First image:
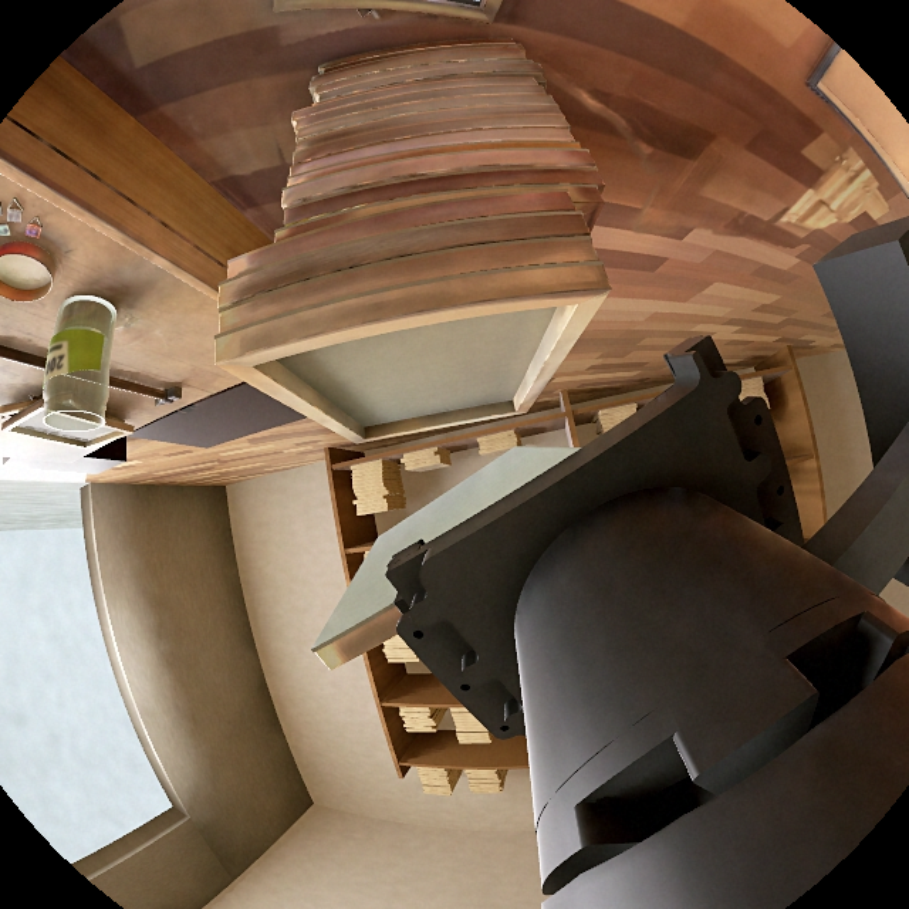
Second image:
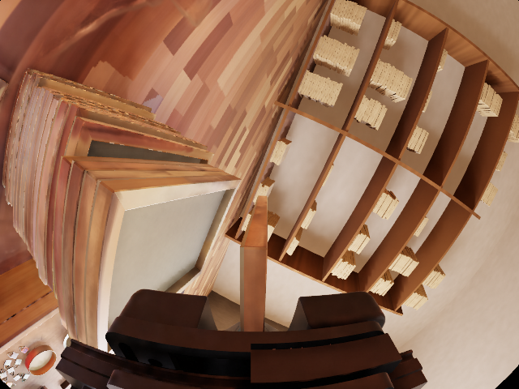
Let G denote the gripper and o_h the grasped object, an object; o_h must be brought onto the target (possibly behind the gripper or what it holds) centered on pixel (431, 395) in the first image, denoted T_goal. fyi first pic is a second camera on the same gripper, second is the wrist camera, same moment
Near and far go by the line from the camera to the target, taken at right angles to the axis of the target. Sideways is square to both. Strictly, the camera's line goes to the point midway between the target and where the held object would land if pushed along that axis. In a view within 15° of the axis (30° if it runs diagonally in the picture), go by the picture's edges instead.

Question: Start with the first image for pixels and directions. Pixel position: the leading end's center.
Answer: (451, 511)
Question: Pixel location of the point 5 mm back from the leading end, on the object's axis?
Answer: (455, 517)
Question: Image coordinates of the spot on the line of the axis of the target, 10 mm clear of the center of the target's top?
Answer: (433, 410)
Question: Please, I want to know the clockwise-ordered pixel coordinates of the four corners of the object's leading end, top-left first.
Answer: (378, 536), (514, 446), (622, 448), (310, 649)
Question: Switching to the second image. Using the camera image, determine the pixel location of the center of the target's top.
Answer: (180, 256)
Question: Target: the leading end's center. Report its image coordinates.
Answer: (252, 282)
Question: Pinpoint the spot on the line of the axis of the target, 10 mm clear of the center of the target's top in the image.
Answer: (188, 261)
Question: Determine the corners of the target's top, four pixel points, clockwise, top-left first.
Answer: (110, 190), (242, 179), (202, 273), (99, 367)
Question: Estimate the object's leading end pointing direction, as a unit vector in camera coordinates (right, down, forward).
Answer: [-1.00, -0.03, 0.03]
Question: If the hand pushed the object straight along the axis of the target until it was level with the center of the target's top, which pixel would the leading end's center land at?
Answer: (192, 249)
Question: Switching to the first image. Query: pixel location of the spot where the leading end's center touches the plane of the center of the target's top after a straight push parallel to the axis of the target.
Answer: (432, 406)
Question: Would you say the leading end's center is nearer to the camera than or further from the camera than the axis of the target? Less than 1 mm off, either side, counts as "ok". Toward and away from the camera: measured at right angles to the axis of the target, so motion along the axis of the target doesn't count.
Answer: Further
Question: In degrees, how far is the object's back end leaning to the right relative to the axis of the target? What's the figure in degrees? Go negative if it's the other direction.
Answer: +23
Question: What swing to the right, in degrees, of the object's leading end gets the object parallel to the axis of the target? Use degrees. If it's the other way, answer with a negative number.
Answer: +23
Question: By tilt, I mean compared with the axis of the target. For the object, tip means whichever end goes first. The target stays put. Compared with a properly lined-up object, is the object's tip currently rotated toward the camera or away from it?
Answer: The tip is rotated 9° toward the camera.
